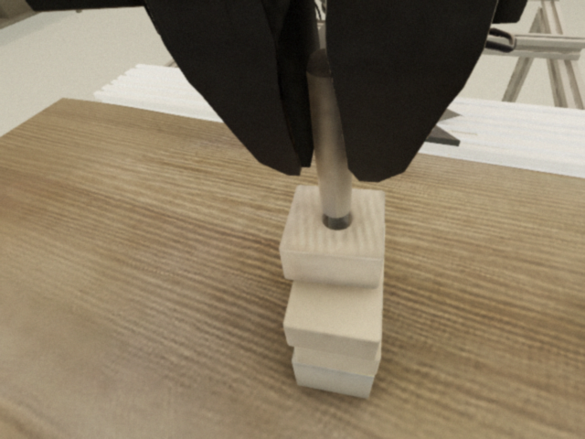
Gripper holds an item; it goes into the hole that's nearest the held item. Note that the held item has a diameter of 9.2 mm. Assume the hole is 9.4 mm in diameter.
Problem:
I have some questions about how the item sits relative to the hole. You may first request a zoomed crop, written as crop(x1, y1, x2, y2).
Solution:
crop(240, 80, 410, 250)
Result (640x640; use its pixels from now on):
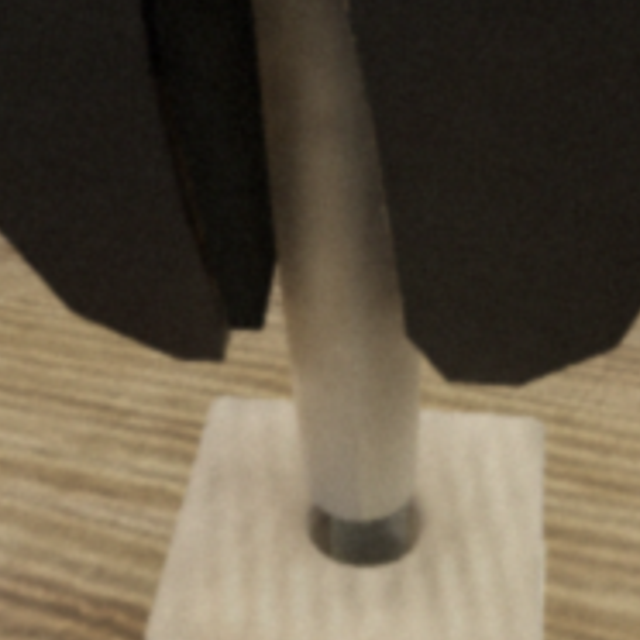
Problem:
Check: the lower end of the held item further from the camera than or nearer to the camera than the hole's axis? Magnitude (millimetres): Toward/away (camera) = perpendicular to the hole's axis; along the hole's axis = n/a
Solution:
Nearer, 0.2 mm
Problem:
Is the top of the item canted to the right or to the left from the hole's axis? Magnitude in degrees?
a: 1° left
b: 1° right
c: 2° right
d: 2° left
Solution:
d
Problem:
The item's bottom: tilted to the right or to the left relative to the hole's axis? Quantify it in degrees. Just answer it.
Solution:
Right, 2°
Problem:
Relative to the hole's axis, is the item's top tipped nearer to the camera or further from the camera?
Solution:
Nearer
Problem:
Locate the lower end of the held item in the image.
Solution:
(361, 475)
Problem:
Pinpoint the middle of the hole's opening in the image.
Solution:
(364, 519)
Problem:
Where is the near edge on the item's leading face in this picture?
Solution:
(360, 523)
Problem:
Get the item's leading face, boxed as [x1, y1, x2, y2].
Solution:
[304, 429, 418, 523]
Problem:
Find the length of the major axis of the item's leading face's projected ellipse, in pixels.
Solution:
115 px
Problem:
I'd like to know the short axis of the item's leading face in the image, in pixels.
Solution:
94 px
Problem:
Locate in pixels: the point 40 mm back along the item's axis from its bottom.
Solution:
(338, 62)
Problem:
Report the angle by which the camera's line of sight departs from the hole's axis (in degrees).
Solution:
43°
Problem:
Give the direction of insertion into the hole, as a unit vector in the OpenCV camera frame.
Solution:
[0.08, 0.67, 0.74]
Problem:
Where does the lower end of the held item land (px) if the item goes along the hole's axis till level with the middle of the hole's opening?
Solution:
(360, 520)
